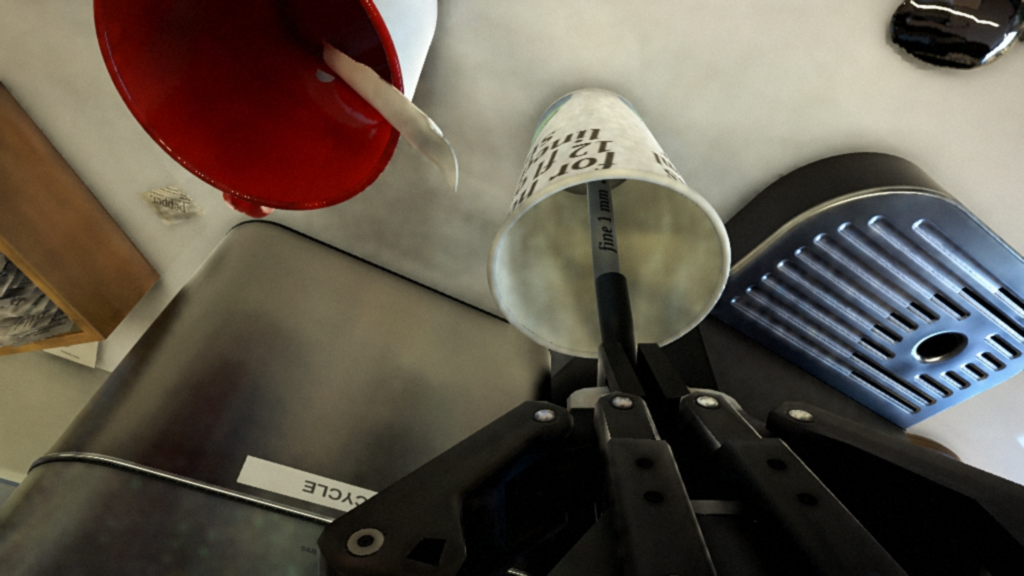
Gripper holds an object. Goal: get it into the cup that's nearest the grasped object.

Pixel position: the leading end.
(610, 282)
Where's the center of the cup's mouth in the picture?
(605, 279)
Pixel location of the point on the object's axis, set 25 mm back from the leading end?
(618, 337)
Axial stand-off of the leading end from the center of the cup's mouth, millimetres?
1.5 mm
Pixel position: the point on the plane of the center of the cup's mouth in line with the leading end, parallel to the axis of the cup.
(610, 280)
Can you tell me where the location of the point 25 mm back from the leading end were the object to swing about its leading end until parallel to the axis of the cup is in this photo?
(617, 330)
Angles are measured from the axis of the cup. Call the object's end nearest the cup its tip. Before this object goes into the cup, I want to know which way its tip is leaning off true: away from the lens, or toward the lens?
Toward the lens
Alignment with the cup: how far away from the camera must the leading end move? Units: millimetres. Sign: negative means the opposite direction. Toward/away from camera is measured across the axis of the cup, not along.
-0.6
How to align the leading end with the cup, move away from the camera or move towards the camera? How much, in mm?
towards, 0.6 mm
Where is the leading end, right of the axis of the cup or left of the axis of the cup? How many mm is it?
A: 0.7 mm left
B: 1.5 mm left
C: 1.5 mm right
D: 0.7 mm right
C
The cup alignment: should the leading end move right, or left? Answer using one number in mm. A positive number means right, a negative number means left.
-1.5
